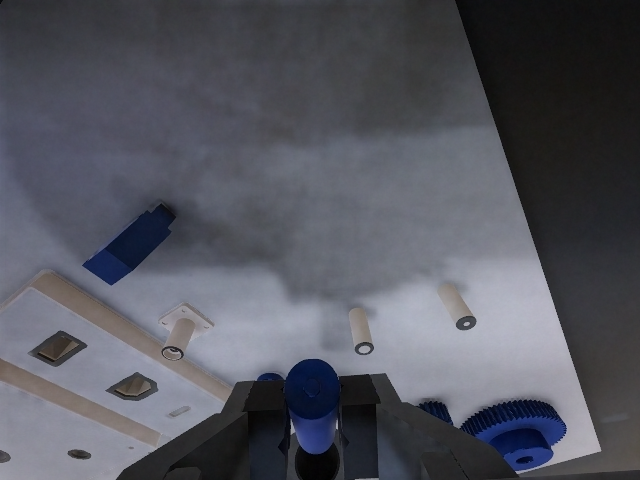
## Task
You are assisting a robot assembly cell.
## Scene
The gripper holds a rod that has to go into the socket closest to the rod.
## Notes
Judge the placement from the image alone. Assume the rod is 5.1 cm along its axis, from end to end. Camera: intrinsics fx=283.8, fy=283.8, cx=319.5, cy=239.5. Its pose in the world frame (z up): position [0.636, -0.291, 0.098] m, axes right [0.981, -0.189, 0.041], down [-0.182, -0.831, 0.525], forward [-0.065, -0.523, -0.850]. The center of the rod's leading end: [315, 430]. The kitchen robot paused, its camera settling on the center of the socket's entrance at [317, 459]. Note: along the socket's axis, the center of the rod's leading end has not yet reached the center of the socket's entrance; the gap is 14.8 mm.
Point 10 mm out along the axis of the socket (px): [316, 448]
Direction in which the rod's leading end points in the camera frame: [0.01, 0.70, 0.71]
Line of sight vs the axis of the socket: 20.6°

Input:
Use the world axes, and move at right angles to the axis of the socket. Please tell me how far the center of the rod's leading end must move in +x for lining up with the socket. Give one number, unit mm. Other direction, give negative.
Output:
-0.2

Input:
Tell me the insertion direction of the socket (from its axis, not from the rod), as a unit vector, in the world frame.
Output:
[-0.16, -0.99, 0.00]

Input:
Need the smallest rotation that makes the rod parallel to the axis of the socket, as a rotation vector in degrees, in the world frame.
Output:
[-13, 2, 1]
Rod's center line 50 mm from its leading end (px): [312, 386]
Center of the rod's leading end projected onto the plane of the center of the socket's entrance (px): [317, 448]

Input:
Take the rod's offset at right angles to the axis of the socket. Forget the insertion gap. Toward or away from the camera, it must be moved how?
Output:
Toward the camera

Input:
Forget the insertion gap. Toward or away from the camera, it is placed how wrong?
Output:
Too far away from the camera

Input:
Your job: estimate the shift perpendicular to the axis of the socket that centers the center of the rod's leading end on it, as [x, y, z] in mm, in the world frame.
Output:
[-0.2, 0.0, 4.0]

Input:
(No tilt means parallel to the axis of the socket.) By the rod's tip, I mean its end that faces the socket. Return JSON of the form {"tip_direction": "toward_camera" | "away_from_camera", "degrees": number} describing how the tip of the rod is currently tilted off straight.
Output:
{"tip_direction": "away_from_camera", "degrees": 13.5}

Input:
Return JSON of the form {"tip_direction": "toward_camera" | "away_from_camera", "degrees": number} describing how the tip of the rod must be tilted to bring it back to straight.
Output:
{"tip_direction": "toward_camera", "degrees": 13.5}
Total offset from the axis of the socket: 4.0 mm
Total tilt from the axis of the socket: 13.5°
